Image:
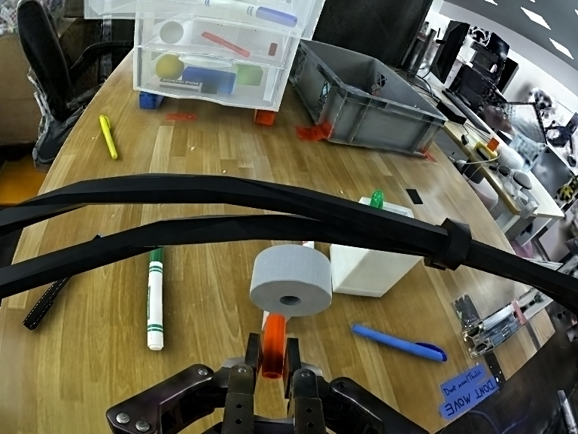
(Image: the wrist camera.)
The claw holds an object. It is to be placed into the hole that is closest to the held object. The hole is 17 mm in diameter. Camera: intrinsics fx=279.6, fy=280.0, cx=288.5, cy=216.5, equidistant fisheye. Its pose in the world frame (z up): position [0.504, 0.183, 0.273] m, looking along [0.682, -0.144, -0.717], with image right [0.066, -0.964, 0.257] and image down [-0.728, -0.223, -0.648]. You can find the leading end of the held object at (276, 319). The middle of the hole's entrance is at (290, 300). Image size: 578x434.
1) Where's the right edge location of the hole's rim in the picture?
(301, 301)
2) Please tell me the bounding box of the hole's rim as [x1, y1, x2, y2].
[279, 295, 301, 305]
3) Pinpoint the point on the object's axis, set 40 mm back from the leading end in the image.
(272, 367)
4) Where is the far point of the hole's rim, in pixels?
(289, 305)
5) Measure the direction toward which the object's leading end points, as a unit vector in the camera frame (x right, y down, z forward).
[0.03, -0.57, 0.82]
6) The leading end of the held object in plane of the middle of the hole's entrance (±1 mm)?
no
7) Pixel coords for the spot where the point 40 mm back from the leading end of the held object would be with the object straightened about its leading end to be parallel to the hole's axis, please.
(270, 371)
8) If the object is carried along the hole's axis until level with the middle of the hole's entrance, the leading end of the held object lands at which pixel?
(277, 300)
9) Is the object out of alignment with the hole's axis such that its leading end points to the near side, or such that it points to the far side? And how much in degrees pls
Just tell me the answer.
far side, 12 deg
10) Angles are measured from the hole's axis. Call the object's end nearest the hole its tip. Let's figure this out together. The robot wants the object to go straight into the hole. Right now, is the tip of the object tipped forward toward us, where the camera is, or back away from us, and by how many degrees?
Back away from us, 12 degrees.
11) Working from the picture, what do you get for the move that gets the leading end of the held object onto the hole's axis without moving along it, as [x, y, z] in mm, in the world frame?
[0.0, -9.3, 2.5]
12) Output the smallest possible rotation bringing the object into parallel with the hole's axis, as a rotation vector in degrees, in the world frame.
[0, -12, 1]
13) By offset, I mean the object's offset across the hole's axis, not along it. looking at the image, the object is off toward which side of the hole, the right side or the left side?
the left side
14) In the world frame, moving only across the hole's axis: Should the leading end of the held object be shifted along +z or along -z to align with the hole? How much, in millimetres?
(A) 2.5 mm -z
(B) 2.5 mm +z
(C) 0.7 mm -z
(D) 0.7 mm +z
B
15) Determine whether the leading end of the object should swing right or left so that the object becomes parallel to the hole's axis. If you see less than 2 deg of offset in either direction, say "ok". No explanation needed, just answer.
ok
